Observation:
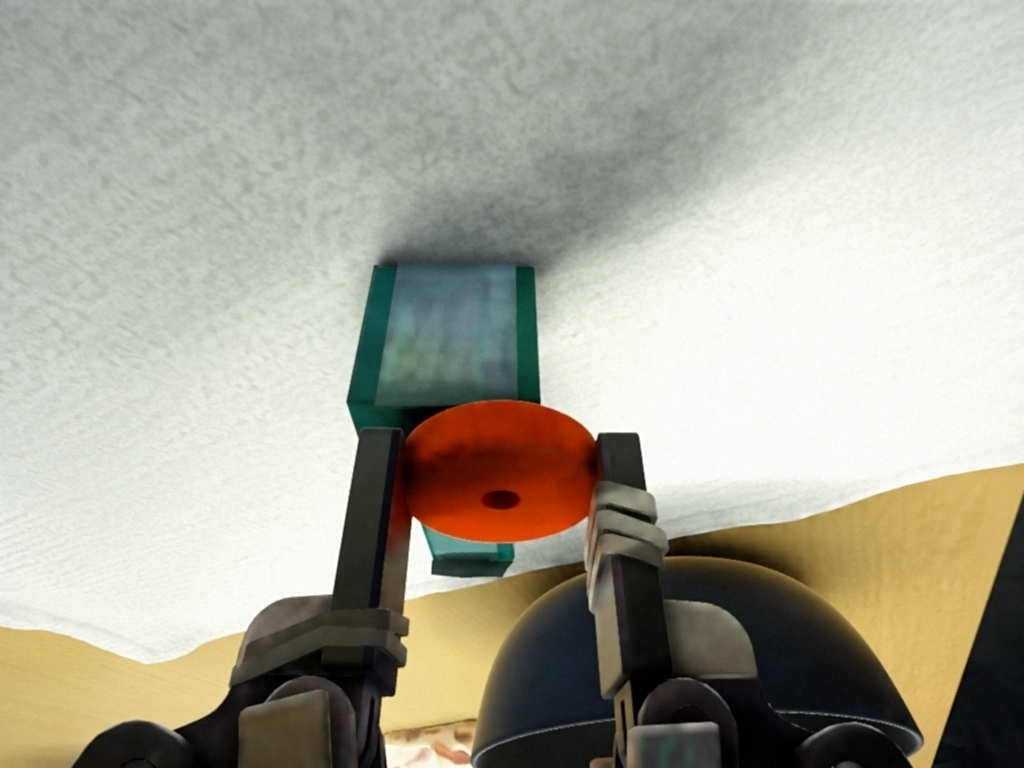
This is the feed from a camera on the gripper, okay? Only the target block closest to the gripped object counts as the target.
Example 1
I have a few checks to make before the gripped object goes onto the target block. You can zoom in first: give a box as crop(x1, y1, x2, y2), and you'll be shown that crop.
crop(140, 140, 710, 710)
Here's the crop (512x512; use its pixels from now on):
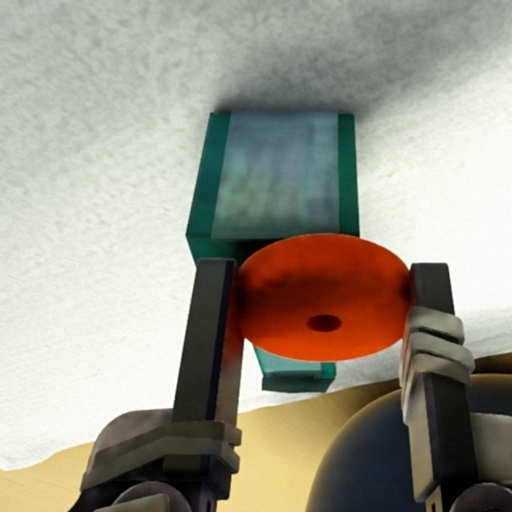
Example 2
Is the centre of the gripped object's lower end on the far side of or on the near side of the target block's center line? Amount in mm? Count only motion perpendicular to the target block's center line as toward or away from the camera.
near side, 4.1 mm
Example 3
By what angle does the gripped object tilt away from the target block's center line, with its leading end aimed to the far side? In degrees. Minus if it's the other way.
0
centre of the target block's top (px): [277, 275]
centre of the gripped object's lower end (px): [324, 284]
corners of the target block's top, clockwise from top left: [185, 238], [359, 237], [356, 306], [208, 307]
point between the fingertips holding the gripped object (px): [324, 283]
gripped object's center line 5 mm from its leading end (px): [324, 305]
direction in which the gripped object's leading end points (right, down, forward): [-0.02, -0.77, 0.64]
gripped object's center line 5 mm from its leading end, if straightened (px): [324, 305]
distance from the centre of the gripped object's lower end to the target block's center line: 10.7 mm
